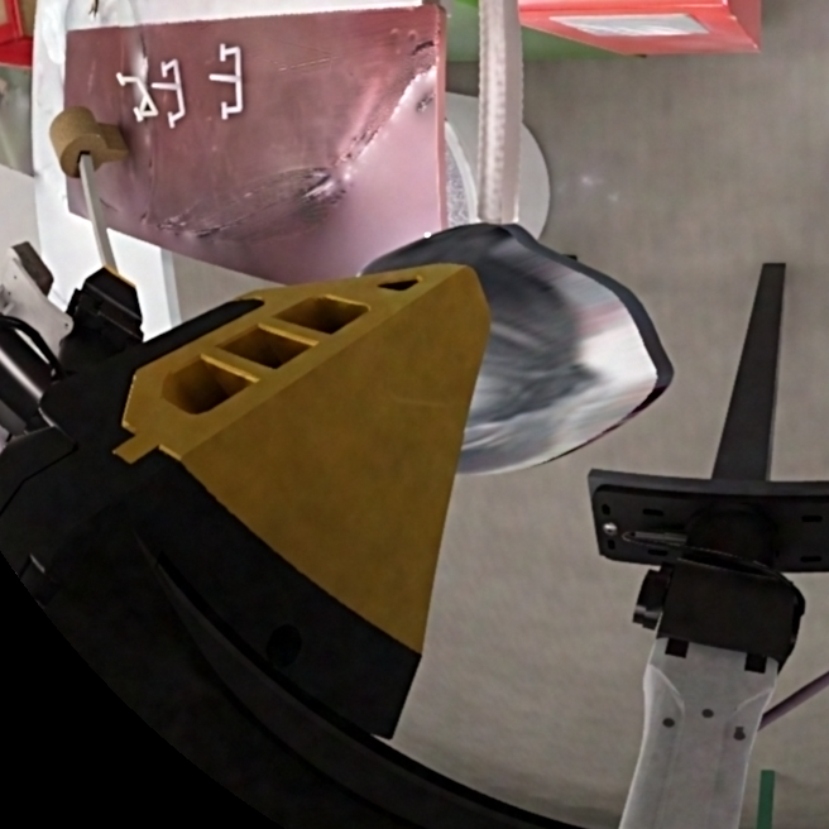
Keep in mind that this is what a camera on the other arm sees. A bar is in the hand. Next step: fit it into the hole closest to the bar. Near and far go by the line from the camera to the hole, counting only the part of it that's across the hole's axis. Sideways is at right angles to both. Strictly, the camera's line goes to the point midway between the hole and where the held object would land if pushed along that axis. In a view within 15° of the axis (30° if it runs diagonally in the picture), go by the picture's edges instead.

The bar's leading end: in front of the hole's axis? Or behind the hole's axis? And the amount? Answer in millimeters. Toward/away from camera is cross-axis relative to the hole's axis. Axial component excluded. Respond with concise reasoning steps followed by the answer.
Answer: Leading end at (85, 160), hole at (83, 156)
Gap along the axis ≈ 5.3 mm
Pushed straight in, it lands at (83, 156)
Its miss has a component of 0.2 px toward the viewer
Scale that way ≈ 0.63 px/mm
Offset = 0.2 / 0.63 = 0.3 mm
Final answer: In front, 0.3 mm

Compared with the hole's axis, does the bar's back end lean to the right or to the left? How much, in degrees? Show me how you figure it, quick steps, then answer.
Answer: Leading end at (85, 160)
50 mm back along its center line: (92, 195)
If it were straight, that would be at (101, 196)
The difference has a component of 8.0 px to the left
At about 0.86 px/mm, that's 8.0 / 0.86 = 9.3 mm
Its back end leans asin(9.3 / 50) = 11° that way, so its leading end points to the right
Final answer: Left, 11°

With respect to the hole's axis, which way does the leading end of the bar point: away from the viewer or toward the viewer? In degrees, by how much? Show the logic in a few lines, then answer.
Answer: If it were straight, the bar would be seen about 51° from end-on
It's seen about 43° from end-on
Its back end leans 51 - 43 = 8° toward the viewer, so its leading end points away from the viewer
Final answer: Away, 8°

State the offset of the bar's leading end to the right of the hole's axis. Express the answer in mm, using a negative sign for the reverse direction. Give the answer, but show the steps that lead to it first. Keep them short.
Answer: Leading end at (85, 160), hole at (83, 156)
Gap along the axis ≈ 5.3 mm
Pushed straight in, it lands at (83, 156)
Its miss has a component of 0.0 px to the left
Scale that way ≈ 0.83 px/mm
Offset = 0.0 / 0.83 = 0.0 mm
Final answer: 0.0
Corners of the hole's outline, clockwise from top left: (80, 150), (90, 150), (87, 162), (76, 163)
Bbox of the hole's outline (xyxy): [76, 150, 90, 163]
